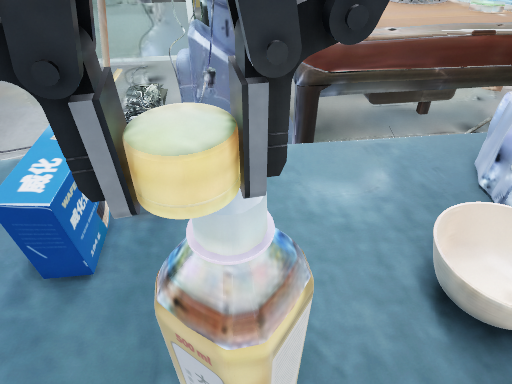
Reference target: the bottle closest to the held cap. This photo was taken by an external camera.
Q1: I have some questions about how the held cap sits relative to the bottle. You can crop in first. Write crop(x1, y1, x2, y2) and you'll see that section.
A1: crop(50, 30, 360, 340)
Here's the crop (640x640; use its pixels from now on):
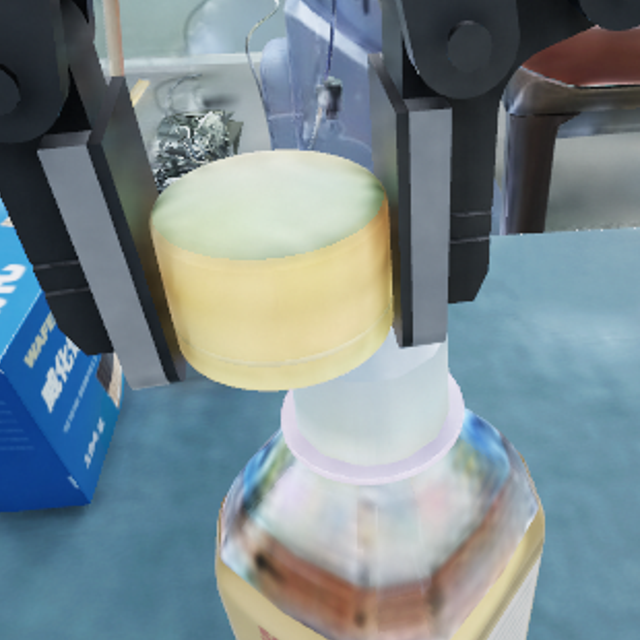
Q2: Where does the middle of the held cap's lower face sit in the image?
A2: (287, 320)
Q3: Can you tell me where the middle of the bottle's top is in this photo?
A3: (366, 326)
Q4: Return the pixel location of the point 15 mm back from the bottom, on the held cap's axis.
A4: (274, 234)
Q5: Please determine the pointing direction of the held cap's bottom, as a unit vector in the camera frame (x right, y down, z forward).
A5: [0.01, 0.78, 0.62]
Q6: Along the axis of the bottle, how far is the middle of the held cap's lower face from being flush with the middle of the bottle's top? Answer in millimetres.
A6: 8.8 mm
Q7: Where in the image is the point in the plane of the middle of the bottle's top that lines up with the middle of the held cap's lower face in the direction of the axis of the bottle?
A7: (295, 362)
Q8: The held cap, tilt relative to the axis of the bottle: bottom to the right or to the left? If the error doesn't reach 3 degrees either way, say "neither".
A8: neither
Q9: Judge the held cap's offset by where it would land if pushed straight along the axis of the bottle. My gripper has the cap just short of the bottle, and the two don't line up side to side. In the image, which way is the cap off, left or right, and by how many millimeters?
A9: Left, 12.3 mm
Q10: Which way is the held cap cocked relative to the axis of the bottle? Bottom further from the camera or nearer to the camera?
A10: Nearer
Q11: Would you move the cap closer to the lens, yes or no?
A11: No
